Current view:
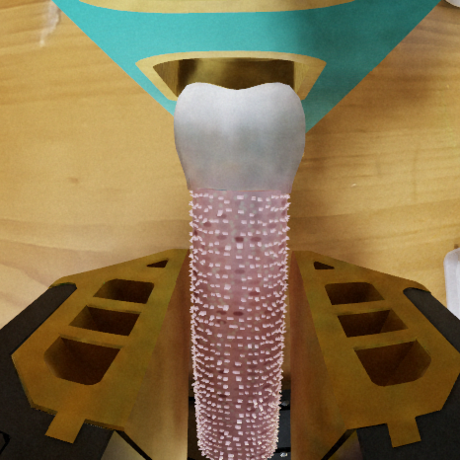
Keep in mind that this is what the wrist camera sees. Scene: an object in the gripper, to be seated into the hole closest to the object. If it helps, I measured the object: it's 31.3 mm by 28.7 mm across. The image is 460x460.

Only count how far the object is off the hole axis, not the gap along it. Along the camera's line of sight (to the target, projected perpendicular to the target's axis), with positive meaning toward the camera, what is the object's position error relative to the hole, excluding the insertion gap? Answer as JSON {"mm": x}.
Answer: {"mm": -2.8}
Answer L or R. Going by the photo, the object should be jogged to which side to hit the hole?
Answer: L
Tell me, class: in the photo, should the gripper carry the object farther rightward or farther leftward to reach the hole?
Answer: It should carry it farther leftward.
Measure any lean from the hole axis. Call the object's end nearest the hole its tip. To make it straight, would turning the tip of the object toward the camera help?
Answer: No
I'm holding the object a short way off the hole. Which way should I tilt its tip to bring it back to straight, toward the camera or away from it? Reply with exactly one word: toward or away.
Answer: away
